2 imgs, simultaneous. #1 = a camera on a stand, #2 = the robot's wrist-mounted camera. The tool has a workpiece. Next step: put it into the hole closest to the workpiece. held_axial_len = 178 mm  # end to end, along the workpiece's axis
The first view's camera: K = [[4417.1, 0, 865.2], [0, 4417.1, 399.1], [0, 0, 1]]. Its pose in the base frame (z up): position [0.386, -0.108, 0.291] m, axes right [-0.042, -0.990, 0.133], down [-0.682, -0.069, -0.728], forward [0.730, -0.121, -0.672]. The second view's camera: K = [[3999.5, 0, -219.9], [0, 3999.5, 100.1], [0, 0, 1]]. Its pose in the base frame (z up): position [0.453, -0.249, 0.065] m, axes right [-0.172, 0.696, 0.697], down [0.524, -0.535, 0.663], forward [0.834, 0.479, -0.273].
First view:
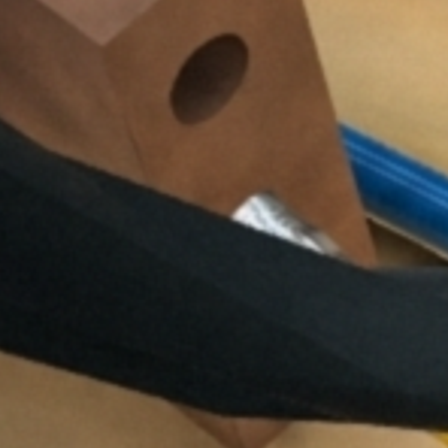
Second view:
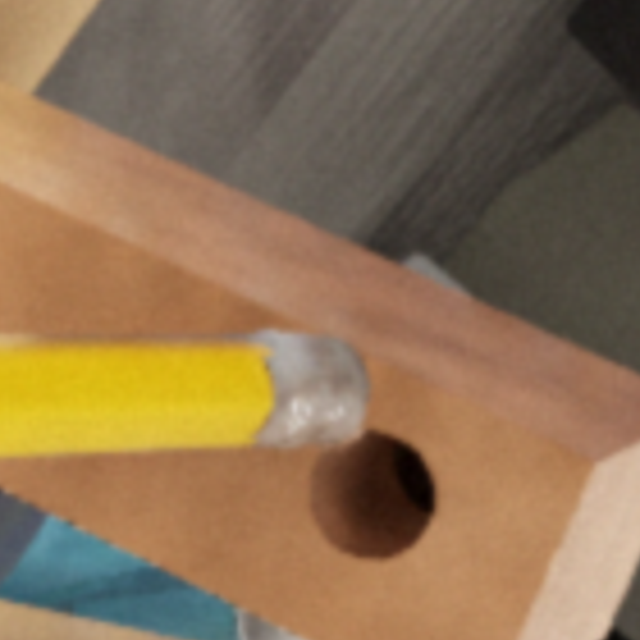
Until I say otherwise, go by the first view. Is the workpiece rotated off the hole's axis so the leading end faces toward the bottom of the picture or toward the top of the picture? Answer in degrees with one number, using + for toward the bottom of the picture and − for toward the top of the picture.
-3
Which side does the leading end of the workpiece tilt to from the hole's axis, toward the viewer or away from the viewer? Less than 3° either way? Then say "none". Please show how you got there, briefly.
If it were straight, the workpiece would be seen about 57° from end-on
It's seen about 69° from end-on
Its tail end leans 69 - 57 = 12° away from the viewer, so its leading end points toward the viewer
Answer: toward
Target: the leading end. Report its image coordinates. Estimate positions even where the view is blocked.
[245, 224]
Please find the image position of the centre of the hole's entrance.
[208, 79]
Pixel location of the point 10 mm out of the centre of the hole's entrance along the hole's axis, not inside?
[283, 134]
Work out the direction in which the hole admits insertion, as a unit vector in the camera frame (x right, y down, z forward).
[-0.73, -0.53, 0.43]
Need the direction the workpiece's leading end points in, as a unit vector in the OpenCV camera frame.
[-0.75, -0.62, 0.24]
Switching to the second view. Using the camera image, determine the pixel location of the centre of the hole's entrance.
[371, 494]
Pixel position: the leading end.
[319, 389]
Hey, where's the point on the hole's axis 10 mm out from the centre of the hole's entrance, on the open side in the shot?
[337, 509]
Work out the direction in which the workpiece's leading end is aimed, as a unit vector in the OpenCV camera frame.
[0.55, 0.05, 0.83]
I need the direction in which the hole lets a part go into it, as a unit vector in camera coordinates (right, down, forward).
[0.38, -0.01, 0.93]
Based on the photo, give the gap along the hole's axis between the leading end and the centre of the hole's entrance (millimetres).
11.8 mm
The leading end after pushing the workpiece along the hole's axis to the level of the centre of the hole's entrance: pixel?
[360, 376]
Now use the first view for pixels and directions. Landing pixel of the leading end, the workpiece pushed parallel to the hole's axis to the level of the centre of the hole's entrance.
[158, 158]
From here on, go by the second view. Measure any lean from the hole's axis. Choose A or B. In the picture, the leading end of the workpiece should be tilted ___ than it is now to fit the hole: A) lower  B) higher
B
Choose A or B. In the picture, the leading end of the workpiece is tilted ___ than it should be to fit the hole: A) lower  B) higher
A
